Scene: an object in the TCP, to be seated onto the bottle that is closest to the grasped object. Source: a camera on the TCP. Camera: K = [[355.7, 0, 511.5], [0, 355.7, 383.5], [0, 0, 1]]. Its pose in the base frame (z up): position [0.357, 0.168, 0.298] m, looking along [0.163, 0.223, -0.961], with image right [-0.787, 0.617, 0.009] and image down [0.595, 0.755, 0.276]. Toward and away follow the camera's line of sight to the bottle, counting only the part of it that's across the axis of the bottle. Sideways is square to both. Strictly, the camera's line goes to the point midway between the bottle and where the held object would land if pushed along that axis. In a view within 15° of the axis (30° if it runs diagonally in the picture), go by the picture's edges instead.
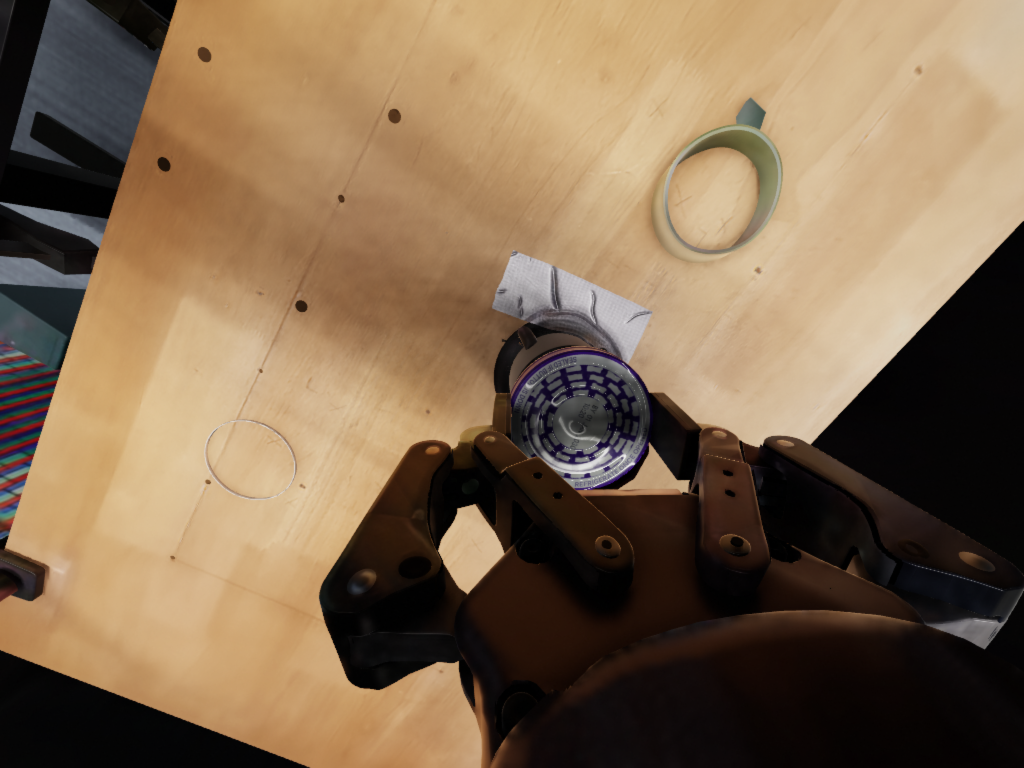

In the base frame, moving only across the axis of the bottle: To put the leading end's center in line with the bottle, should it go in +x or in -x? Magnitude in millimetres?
+x, 4.2 mm
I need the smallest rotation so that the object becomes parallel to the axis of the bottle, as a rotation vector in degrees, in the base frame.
[-3, 3, 0]
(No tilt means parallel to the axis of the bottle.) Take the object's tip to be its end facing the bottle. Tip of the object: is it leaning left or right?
Left.
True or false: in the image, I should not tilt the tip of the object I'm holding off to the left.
True
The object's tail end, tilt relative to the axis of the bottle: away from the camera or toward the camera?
Toward
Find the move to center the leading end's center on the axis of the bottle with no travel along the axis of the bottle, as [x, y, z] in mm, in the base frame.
[4.2, 20.4, 0.0]
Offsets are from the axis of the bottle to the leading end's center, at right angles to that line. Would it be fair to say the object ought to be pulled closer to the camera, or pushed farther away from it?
pushed
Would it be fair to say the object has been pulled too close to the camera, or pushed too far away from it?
pulled
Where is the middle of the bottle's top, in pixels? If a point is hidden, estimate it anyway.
[590, 446]
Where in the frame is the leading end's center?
[576, 418]
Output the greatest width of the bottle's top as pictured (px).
120 px
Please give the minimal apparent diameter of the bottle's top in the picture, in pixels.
106 px
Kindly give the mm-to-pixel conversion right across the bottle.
2.0
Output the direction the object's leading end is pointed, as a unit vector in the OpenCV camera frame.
[-0.02, -0.20, 0.98]
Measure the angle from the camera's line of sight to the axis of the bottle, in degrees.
28.8 degrees
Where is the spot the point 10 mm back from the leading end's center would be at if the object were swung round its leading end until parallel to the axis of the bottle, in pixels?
[581, 426]
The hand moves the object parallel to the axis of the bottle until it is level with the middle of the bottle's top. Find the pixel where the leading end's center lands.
[573, 411]
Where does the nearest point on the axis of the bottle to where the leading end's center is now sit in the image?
[594, 454]
